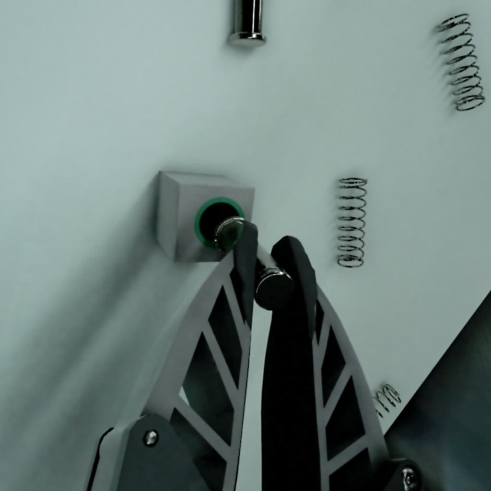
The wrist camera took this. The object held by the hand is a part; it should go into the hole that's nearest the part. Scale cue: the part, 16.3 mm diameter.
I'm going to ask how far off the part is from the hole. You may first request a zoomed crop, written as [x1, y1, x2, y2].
[160, 170, 330, 340]
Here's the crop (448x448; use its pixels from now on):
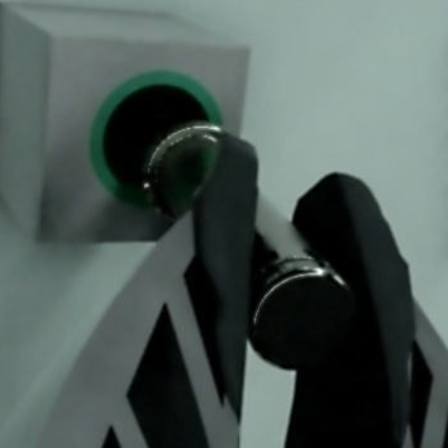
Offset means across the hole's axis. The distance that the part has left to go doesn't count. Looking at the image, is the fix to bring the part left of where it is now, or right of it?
The fix is to bring it left.
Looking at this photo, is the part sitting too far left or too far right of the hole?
It's sitting too far right.
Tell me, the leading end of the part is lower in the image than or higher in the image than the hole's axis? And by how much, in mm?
lower, 4.5 mm
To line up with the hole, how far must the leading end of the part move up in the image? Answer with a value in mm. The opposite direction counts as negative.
4.5
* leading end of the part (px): (192, 169)
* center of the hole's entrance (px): (158, 140)
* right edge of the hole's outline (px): (211, 135)
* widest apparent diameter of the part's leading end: 105 px
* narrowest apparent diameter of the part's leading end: 99 px
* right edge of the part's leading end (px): (243, 166)
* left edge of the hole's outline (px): (102, 146)
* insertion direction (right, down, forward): [-0.39, -0.29, 0.87]
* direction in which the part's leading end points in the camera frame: [-0.22, -0.29, 0.93]
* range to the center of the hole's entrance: 16.0 cm
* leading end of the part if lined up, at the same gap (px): (163, 144)
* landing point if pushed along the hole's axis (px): (186, 165)
